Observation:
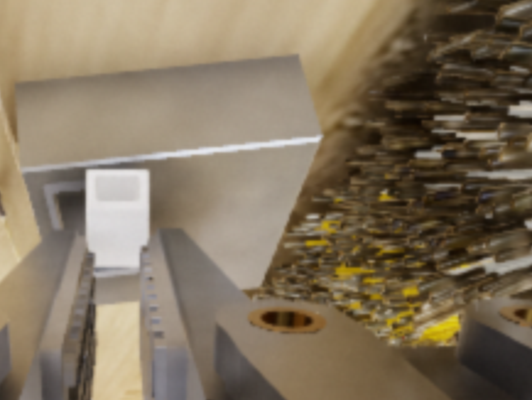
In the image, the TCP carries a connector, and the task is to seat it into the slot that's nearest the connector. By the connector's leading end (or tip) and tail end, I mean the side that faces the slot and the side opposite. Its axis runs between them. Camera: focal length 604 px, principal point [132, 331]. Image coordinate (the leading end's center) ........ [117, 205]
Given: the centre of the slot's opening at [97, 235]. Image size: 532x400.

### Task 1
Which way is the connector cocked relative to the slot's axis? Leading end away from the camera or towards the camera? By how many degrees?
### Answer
8.3° towards
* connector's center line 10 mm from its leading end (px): [117, 258]

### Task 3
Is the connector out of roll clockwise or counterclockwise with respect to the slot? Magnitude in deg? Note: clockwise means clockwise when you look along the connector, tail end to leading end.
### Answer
1.6° clockwise
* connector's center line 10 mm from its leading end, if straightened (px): [123, 254]
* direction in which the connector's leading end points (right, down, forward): [-0.01, -0.97, 0.24]
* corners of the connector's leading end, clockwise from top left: [85, 168], [148, 168], [141, 235], [92, 235]

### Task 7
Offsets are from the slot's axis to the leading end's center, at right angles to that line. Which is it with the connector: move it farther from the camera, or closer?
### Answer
Move it farther from the camera, 13.4 mm.

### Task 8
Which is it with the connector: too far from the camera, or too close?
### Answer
Too close to the camera, 13.4 mm.

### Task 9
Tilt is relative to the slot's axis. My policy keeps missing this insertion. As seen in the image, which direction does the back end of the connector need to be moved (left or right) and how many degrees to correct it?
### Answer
Right, 6.4 degrees

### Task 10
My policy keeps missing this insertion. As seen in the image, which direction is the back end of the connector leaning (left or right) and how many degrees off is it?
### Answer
Left, 6.4 degrees

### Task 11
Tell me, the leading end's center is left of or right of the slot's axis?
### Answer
right

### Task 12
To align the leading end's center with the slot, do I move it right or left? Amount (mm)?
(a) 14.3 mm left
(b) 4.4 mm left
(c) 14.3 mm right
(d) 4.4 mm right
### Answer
b
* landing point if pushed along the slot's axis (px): [115, 193]
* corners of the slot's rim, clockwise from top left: [51, 193], [131, 184], [133, 267], [70, 275]
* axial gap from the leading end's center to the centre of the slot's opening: 2.6 mm
